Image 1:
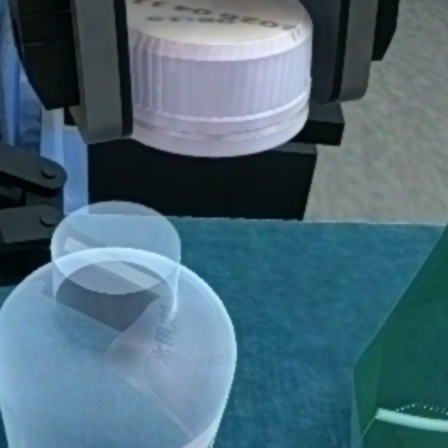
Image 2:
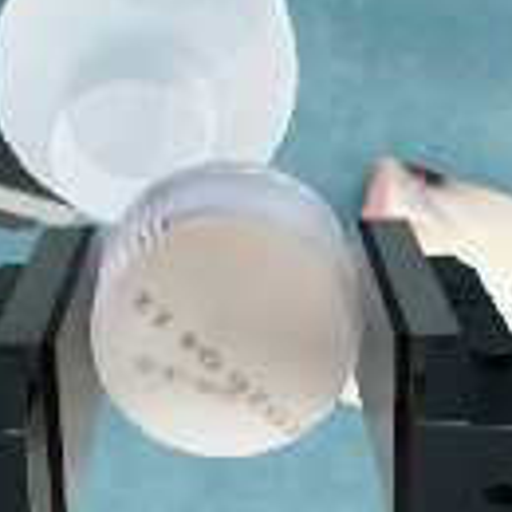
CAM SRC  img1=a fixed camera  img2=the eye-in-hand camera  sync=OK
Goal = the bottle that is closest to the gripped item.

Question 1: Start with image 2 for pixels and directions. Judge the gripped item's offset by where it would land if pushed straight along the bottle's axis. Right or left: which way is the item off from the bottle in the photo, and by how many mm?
Right, 14.5 mm
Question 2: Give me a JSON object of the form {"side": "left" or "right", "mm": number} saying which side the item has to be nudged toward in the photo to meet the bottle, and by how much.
{"side": "left", "mm": 14.5}
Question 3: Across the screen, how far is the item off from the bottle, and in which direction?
14.5 mm to the right
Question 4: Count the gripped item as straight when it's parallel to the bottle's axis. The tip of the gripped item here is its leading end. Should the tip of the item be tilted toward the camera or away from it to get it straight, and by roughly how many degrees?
Toward the camera, 7°
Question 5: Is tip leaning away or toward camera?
away
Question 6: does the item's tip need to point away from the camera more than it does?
no
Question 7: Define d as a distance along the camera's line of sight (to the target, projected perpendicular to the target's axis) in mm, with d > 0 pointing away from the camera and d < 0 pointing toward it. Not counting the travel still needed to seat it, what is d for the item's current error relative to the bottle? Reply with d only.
3.0
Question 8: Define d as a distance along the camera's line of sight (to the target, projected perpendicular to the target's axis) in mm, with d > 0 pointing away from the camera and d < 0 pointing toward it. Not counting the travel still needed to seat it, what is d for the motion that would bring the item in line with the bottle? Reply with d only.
-3.0
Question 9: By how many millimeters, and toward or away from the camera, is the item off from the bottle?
3.0 mm away from the camera.
